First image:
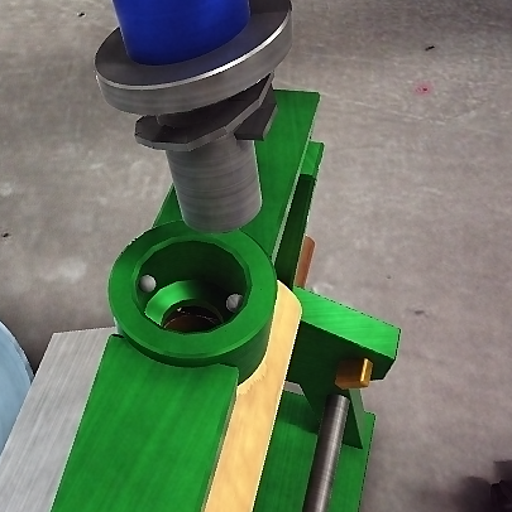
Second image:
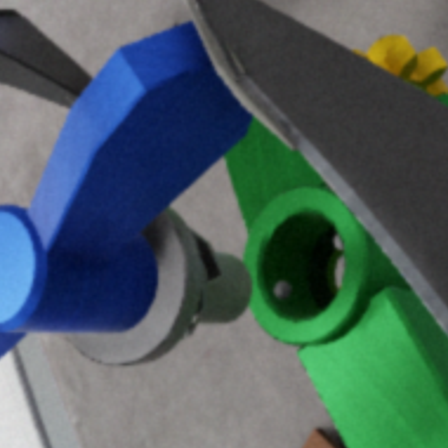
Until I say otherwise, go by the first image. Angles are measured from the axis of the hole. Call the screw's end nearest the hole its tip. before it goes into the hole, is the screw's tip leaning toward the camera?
yes

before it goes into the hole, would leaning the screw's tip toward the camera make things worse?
yes

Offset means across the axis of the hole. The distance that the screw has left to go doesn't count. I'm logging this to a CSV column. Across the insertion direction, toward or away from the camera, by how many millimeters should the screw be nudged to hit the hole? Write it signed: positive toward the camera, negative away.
2.1

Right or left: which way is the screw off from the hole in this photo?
It's off to the right.

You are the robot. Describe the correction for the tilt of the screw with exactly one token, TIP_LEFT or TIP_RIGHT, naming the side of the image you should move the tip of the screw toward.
TIP_LEFT

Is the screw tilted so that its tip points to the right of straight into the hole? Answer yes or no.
yes

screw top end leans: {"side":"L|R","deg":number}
{"side":"L","deg":8}
